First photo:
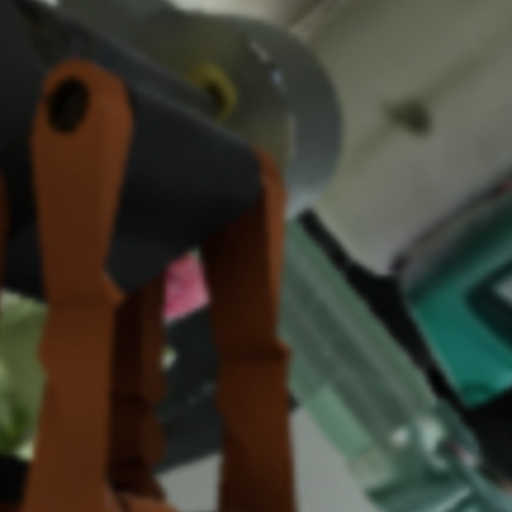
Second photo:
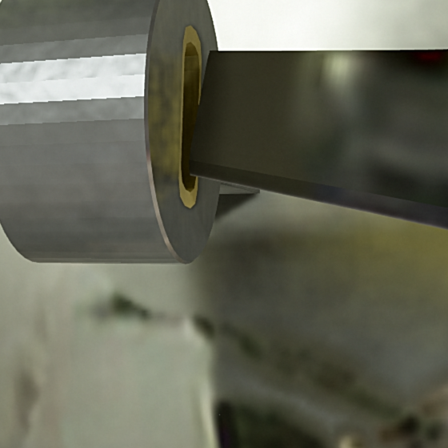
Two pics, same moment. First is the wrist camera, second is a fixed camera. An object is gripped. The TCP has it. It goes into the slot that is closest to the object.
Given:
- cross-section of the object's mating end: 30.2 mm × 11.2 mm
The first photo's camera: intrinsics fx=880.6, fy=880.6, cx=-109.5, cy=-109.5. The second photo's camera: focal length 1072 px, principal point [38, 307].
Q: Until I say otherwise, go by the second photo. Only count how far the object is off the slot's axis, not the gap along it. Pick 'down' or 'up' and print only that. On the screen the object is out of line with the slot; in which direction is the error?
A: up
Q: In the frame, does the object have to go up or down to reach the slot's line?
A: It has to go down in the frame.
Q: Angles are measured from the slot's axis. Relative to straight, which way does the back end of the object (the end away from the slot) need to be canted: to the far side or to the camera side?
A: Camera side
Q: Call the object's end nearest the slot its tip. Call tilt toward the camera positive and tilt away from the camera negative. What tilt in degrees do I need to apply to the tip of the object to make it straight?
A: -7°
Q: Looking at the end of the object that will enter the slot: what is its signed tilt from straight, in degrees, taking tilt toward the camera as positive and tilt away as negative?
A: 7°
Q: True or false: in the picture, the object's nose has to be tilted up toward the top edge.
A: False
